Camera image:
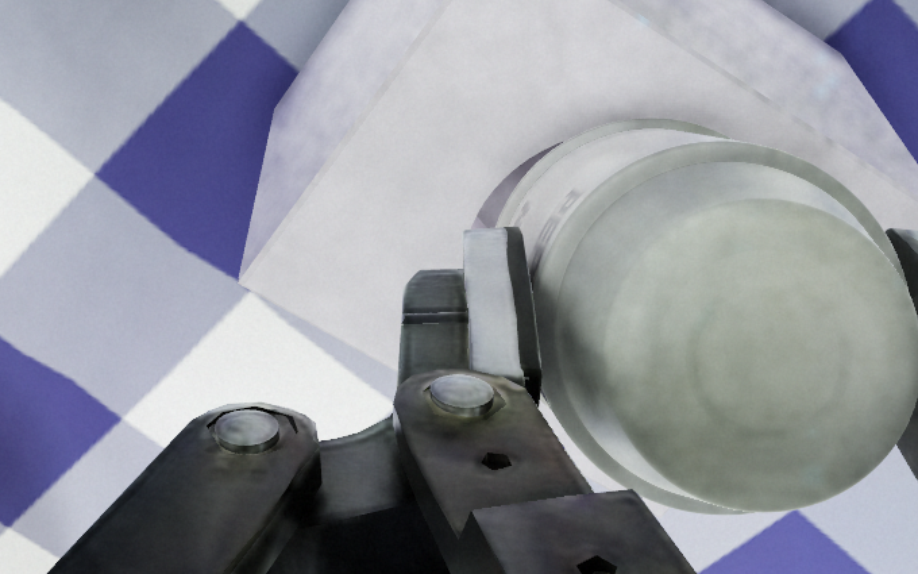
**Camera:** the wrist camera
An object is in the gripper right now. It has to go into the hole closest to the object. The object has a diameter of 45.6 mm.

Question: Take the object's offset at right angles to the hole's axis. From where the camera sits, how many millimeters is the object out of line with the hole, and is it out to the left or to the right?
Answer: 4 mm, to the right
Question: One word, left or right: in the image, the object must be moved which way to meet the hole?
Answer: left
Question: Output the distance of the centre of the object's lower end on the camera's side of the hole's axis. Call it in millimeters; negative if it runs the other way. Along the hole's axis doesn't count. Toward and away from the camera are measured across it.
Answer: +5
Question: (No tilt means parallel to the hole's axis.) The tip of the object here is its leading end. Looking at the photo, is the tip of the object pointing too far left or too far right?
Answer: It's pointing too far left.
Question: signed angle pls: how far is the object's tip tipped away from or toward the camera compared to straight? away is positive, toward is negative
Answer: +26°
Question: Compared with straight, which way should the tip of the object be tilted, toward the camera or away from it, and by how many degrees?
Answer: Toward the camera, 26°
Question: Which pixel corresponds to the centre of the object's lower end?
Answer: (648, 279)
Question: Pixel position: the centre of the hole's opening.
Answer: (620, 269)
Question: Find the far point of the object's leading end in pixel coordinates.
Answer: (698, 434)
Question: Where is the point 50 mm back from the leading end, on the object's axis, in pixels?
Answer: (721, 328)
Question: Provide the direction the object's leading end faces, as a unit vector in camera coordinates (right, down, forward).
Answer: [0.06, 0.00, 1.00]
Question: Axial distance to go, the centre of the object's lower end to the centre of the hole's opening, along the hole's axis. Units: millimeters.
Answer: 13 mm
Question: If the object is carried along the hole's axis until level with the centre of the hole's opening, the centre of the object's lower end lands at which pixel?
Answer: (636, 234)
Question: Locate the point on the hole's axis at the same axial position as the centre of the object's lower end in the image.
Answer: (631, 316)
